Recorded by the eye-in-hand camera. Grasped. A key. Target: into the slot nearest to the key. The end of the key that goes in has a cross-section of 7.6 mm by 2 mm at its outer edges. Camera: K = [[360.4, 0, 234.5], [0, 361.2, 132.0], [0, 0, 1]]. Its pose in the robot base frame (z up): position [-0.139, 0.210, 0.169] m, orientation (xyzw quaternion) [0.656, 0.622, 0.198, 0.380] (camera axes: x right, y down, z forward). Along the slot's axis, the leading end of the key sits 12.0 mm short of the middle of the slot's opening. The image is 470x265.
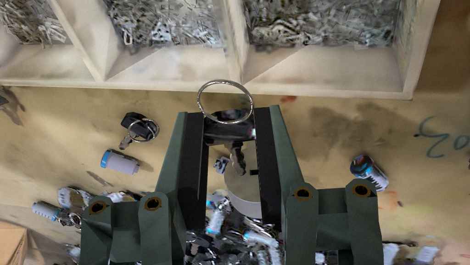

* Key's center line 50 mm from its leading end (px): x=227, y=120
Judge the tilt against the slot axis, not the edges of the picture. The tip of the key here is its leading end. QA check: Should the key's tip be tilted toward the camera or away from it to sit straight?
The tip should be tilted 6° toward the camera.
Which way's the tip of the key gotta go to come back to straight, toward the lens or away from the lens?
Toward
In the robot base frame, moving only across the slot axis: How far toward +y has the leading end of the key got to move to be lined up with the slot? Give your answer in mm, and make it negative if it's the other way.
6.5
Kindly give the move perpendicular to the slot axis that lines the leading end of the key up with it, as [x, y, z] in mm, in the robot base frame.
[0.0, 6.5, -10.8]
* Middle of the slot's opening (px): x=258, y=171
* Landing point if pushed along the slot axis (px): x=244, y=185
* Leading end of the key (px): x=241, y=174
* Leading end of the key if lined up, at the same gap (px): x=256, y=160
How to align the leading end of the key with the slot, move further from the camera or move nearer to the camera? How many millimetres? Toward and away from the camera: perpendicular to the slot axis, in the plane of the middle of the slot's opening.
Further, 7.9 mm
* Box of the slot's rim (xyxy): [250, 168, 265, 175]
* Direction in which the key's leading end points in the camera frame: [0.15, 0.58, 0.80]
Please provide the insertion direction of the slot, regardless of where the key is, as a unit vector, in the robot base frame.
[1.00, 0.00, 0.00]
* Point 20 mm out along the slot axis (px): x=254, y=151
